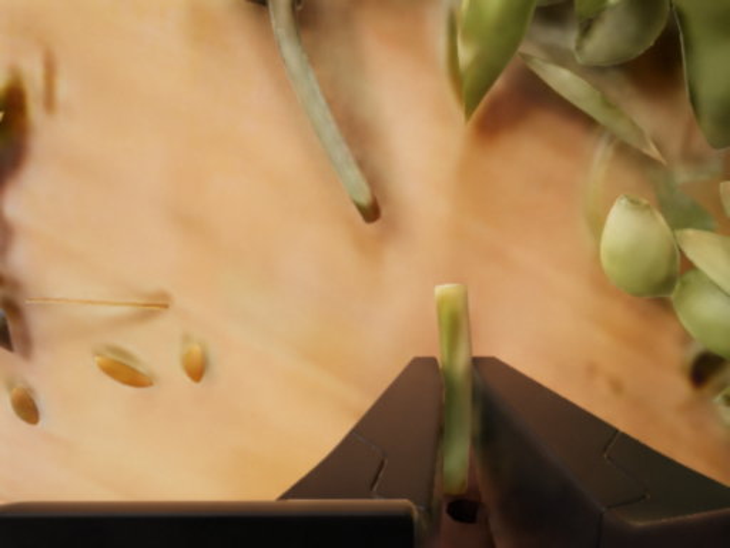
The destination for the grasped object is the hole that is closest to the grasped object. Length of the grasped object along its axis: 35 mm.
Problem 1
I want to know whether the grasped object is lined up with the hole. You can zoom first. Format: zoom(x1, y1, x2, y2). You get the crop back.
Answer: zoom(290, 248, 590, 548)
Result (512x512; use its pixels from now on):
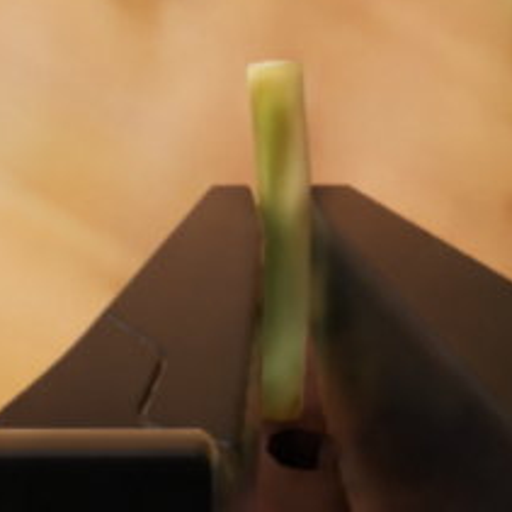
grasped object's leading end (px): [276, 411]
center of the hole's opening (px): [301, 448]
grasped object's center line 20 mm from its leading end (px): [276, 212]
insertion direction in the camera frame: [-0.04, 0.95, 0.30]
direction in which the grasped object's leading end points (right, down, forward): [0.01, 1.00, 0.09]
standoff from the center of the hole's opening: 2 mm
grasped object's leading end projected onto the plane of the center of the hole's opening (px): [274, 425]
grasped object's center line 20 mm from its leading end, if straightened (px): [294, 228]
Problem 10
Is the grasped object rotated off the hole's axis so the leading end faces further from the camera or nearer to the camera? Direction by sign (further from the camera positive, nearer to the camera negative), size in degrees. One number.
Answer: -11
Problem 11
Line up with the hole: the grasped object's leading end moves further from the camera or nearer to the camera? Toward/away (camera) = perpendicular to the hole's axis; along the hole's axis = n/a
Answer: nearer
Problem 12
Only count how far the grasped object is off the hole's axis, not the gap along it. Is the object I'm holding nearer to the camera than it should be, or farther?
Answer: It's farther than it should be.
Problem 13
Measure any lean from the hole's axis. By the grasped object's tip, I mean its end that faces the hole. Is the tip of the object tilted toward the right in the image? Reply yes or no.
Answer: yes
